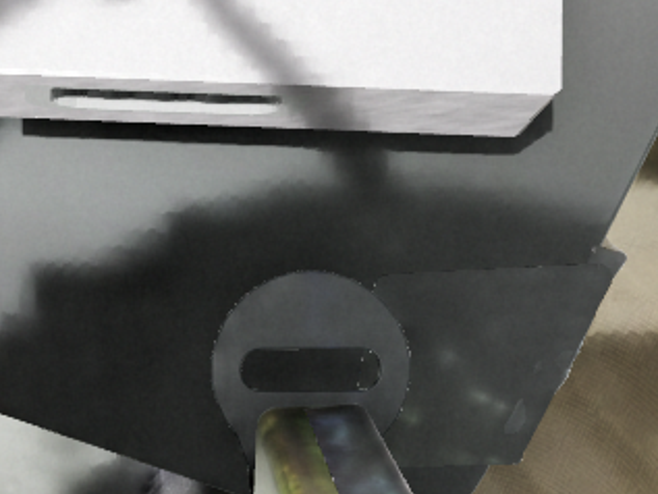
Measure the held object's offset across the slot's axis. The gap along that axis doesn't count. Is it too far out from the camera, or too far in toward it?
Too far in toward the camera, 7 mm.
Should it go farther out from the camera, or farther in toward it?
Farther out from the camera, 7 mm.
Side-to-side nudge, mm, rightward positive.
-16 mm
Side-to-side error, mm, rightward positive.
16 mm
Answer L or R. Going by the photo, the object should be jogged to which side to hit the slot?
L
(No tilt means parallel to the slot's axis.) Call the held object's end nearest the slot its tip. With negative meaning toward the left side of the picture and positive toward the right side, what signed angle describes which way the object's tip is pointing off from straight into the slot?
-2°
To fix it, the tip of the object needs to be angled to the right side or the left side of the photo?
It needs to be angled to the right side.
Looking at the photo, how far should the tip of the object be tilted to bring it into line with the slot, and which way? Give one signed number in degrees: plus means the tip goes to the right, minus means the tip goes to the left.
2°
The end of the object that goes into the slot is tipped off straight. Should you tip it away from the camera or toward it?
away
